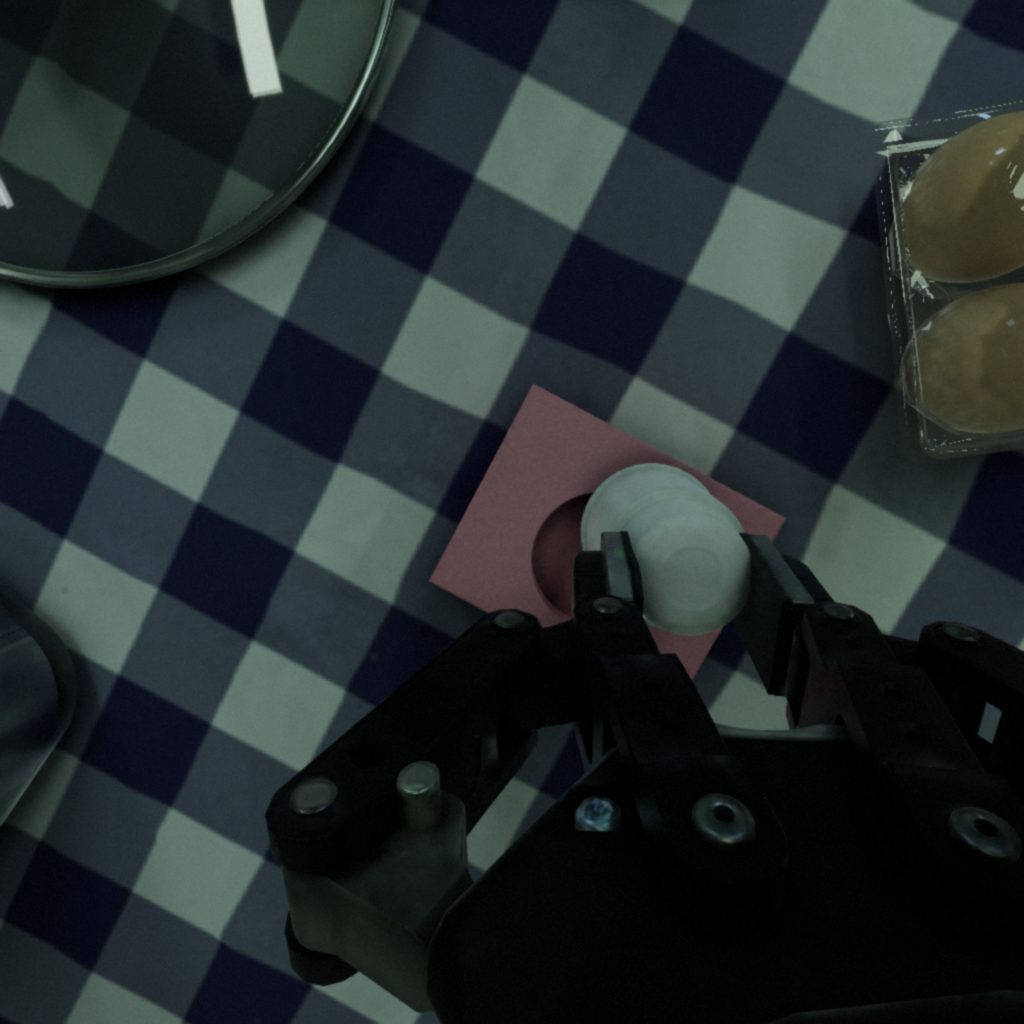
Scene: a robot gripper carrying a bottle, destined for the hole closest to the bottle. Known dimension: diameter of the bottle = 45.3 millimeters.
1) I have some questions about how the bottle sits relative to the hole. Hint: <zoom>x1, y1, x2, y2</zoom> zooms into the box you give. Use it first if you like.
<zoom>420, 310, 820, 710</zoom>
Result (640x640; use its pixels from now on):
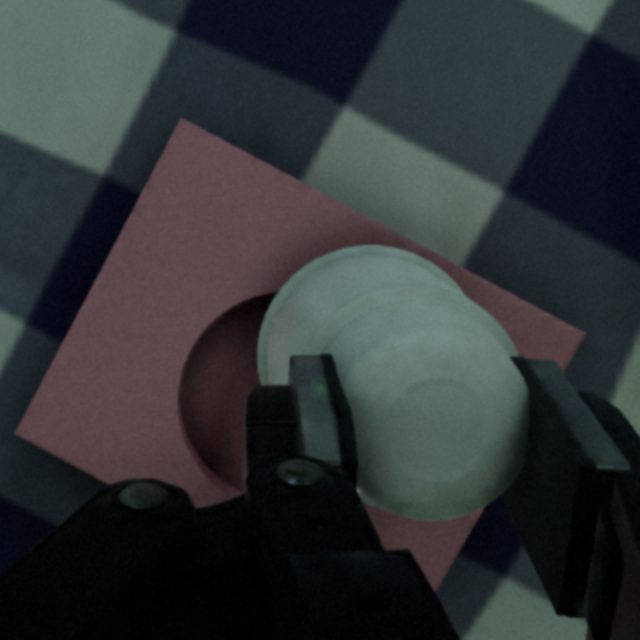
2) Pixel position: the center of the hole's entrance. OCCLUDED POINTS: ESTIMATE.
[289, 403]
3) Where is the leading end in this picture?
[367, 355]
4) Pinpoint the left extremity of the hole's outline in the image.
[177, 402]
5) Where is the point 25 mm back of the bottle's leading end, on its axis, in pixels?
[386, 375]
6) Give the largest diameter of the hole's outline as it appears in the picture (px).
226
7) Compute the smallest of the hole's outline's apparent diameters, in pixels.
221
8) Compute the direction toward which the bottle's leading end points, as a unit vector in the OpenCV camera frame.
[0.07, -0.12, 0.99]
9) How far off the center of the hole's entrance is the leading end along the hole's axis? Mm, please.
Unclear from nearly end-on: about 0 to 18 mm. A side view would settle it.
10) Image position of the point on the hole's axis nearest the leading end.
[290, 405]
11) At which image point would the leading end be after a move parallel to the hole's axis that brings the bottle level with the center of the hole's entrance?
[365, 353]
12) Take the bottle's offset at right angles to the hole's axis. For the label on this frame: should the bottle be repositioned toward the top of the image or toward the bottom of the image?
Bottom
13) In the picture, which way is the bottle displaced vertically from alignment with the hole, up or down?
Up
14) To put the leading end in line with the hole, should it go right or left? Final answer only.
left
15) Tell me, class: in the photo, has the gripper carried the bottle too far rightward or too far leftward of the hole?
It has carried it too far rightward.
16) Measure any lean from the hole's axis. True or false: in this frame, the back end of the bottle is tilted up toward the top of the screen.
False
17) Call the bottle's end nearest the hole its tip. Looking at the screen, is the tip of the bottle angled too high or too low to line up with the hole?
Too high
